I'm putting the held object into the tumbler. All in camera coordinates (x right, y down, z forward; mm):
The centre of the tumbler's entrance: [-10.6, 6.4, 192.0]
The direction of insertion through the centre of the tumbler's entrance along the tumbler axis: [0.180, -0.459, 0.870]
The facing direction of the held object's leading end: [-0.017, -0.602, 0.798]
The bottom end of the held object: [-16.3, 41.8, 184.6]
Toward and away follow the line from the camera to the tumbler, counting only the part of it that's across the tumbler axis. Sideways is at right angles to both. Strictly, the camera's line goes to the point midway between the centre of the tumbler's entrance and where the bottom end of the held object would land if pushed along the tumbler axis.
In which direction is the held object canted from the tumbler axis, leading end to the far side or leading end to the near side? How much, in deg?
Near side, 5°
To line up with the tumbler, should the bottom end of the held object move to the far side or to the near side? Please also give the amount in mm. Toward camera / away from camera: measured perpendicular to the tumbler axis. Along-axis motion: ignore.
Near side, 26.6 mm
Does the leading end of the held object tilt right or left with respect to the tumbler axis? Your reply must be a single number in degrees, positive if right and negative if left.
-14
